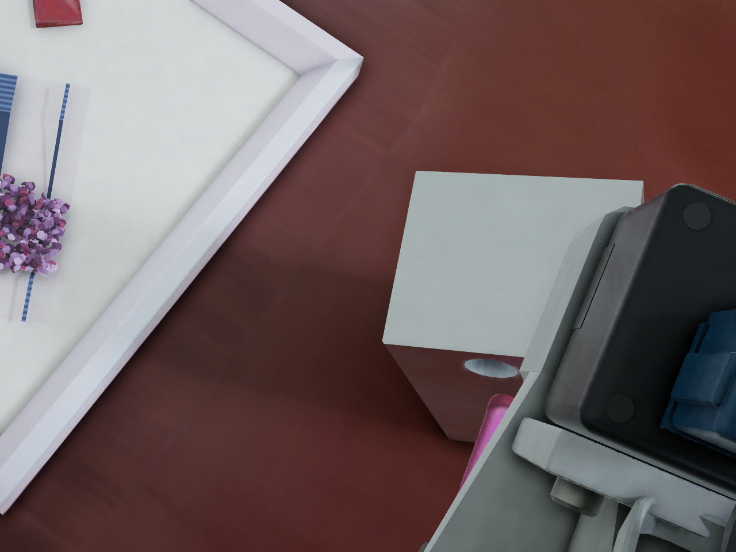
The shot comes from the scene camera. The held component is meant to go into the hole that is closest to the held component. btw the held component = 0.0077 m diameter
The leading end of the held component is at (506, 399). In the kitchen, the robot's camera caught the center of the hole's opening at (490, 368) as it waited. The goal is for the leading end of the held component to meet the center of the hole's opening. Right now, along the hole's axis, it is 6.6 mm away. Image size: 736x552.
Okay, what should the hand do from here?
Tilt the held component's rear end 10° to the right and 7° further from the camera, pivoting on its leading end. Shift the held component 4.9 mm to the left and 1.9 mm nearer to the camera. Then slide it straight in.
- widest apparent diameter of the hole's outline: 54 px
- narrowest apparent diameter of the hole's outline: 16 px
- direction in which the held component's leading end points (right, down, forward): [0.36, -0.82, 0.45]
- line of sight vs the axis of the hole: 72°
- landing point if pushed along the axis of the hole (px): (510, 374)
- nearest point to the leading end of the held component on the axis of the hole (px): (486, 394)
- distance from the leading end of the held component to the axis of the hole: 5.2 mm
